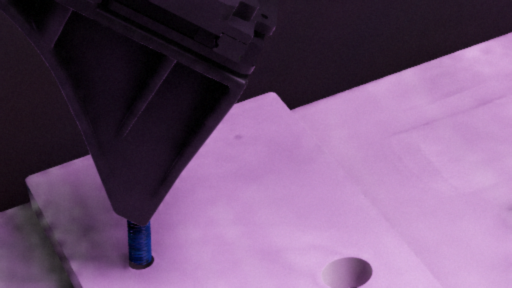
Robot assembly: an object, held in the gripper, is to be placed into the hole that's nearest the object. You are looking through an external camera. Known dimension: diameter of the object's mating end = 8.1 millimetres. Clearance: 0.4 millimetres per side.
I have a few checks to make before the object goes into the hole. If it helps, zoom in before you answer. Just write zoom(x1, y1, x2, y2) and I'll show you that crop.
zoom(100, 188, 200, 288)
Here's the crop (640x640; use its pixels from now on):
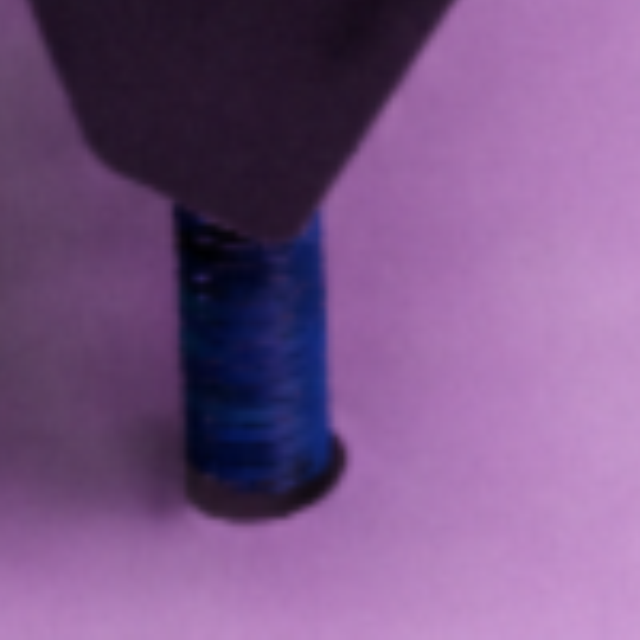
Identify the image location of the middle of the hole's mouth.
[264, 468]
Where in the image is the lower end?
[258, 454]
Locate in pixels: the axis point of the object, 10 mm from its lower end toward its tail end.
[251, 301]
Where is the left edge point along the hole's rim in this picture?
[185, 487]
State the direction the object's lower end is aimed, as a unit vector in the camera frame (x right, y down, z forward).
[0.00, 0.87, 0.49]
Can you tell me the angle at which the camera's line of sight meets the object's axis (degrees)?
56°
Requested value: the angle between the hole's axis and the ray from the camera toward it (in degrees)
53°
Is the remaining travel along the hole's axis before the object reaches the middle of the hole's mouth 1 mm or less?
Yes
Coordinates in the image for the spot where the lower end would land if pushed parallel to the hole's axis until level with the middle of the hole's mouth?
[261, 467]
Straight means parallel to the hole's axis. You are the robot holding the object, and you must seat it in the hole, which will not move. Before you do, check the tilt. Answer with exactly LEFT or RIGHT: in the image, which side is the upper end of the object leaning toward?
RIGHT
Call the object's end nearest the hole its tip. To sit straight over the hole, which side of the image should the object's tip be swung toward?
Right
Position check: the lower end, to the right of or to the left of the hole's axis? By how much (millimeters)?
Left, 0.2 mm
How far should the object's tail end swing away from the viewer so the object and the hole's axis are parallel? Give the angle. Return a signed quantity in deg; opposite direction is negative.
-3
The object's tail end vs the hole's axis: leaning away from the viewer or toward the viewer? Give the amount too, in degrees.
Away, 3°
